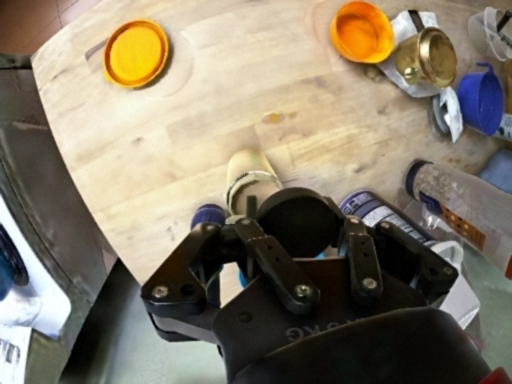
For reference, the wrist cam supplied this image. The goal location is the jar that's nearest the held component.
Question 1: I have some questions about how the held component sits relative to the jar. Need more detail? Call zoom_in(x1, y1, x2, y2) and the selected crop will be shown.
zoom_in(250, 120, 410, 280)
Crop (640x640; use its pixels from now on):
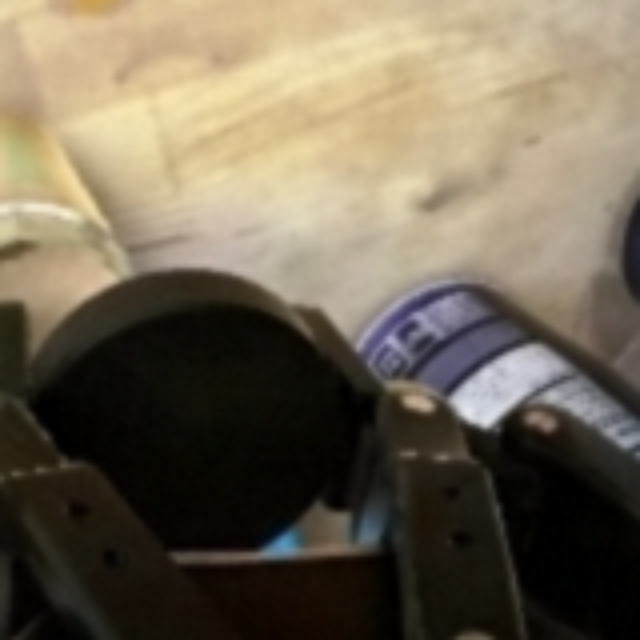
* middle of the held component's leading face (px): [174, 410]
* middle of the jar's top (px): [30, 341]
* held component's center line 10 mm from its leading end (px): [185, 444]
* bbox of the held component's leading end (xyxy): [19, 267, 323, 531]
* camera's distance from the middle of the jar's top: 17.4 cm
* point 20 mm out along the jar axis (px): [42, 393]
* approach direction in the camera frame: [-0.10, -0.39, 0.92]
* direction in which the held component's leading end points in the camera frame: [-0.02, -0.40, 0.92]
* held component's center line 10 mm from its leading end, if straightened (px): [190, 443]
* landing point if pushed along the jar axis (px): [135, 326]
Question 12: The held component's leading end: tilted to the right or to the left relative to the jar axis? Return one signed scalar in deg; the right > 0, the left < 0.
4.2
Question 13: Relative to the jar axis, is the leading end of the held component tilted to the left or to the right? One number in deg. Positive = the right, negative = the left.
4.2
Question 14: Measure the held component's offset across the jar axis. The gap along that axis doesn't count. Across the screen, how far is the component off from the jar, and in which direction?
19.7 mm to the right
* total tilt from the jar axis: 4.3°
